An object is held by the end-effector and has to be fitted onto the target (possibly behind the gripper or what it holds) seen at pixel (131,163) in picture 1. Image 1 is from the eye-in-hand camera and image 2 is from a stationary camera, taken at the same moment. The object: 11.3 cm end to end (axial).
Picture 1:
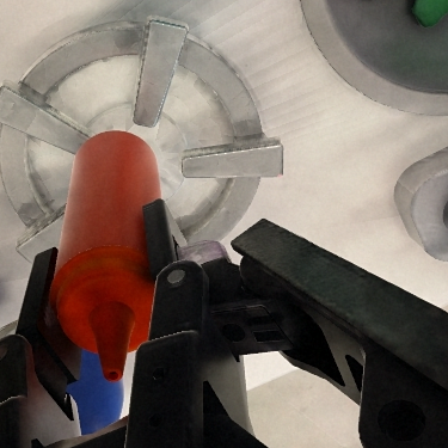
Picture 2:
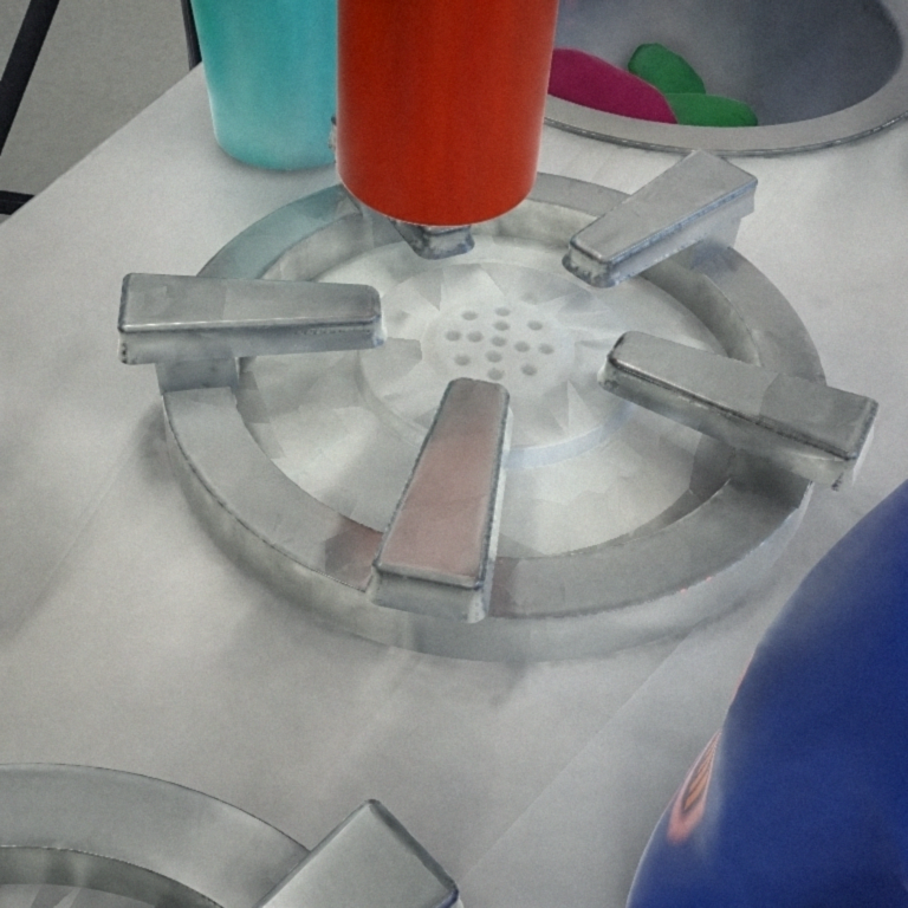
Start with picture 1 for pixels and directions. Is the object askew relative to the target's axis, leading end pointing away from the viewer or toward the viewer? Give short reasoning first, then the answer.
If it were straight, the object would be seen about 24° from end-on
It's seen about 25° from end-on
Its tail end leans 25 - 24 = 1° away from the viewer, so its leading end points toward the viewer
Answer: toward
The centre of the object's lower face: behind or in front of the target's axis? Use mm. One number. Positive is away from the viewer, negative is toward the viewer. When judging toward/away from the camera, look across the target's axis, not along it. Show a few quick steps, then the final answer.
Picture 1: leading end at [115, 168], target at [131, 163]
Picture 2: leading end at [436, 170], target at [497, 339]
Let g be the gap along the axis, d the offset away from picture 1's camera, and s the offset to the right in picture 1
s ≈ -7.5 mm
In picture 1 it looks 1.9 mm out along the axis: 0.39 g + 0.92 d + 0.03 s = 1.9
In picture 2 it looks 28.7 mm out along the axis: 0.76 g - 0.47 d + 0.44 s = 28.7
Solving: g = 34.5 mm, d = -12.3 mm
Answer: -12.3
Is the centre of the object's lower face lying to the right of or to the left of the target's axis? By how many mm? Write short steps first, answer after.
Leading end at [115, 168], target at [131, 163]
Gap along the axis ≈ 34.2 mm
Pushed straight on, it lands at [116, 140]
Its miss has a component of 15.5 px to the left
Scale that way ≈ 2.07 px/mm
Offset = 15.5 / 2.07 = 7.5 mm
Answer: left, 7.5 mm
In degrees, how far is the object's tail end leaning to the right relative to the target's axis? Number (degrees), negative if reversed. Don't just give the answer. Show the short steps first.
Leading end at [115, 168]
50 mm back along its center line: [114, 232]
If it were straight, that would be at [113, 228]
The difference has a component of 0.9 px to the right
At about 2.98 px/mm, that's 0.9 / 2.98 = 0.3 mm
Its tail end leans asin(0.3 / 50) = 0° that way
Answer: 0
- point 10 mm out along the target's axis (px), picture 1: [132, 171]
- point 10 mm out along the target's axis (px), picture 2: [501, 299]
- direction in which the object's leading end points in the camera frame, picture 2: [-0.07, 0.68, 0.73]
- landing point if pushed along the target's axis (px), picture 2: [429, 319]
